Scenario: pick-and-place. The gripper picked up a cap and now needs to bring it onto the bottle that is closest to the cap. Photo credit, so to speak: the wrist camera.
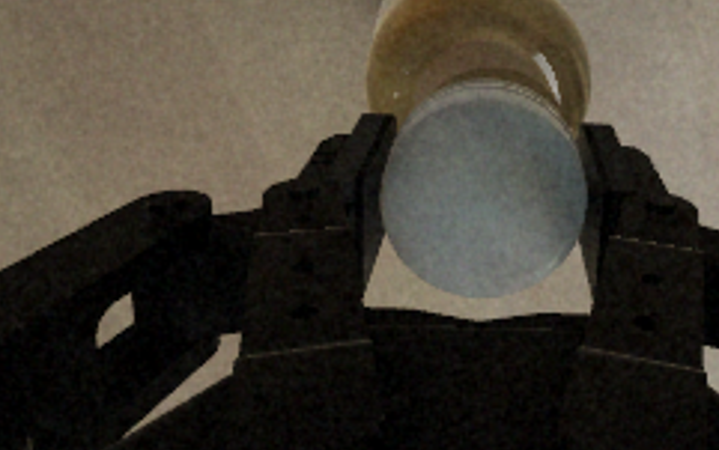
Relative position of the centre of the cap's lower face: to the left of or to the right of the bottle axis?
Left

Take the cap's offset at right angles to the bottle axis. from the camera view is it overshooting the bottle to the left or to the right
to the left

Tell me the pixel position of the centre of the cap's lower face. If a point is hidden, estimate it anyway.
[485, 171]

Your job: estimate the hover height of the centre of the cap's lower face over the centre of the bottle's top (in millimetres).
4.9

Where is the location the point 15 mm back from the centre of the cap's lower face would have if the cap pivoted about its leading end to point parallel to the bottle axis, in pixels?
[489, 203]

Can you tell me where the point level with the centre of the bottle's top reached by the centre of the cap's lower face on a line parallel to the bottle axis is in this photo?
[483, 162]

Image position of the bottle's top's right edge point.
[569, 131]

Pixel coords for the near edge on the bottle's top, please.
[478, 67]

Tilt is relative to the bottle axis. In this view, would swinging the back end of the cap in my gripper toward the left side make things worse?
Yes

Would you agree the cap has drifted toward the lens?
No

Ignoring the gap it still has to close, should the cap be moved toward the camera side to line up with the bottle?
Yes

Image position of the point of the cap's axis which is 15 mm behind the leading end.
[484, 195]

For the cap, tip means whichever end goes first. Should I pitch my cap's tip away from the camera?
No.

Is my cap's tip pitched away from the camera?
Yes.

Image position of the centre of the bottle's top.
[490, 144]
